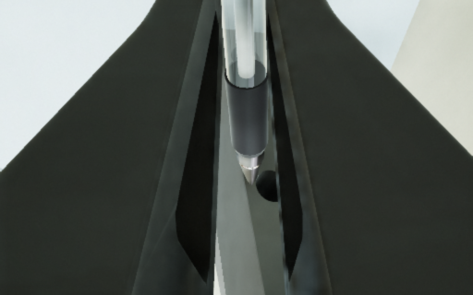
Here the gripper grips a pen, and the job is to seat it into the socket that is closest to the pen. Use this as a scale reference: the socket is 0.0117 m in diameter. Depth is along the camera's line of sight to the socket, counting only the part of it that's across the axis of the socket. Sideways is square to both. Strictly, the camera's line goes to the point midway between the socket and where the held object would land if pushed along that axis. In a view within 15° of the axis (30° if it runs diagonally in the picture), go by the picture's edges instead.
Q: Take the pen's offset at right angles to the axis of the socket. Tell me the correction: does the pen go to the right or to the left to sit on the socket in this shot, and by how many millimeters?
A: To the right, 5.6 millimeters

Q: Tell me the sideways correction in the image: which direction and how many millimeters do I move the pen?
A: Right, 5.6 mm

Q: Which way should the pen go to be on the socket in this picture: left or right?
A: right

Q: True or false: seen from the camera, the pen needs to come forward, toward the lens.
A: False

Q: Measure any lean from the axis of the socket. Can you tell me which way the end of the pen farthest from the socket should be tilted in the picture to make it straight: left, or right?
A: Right
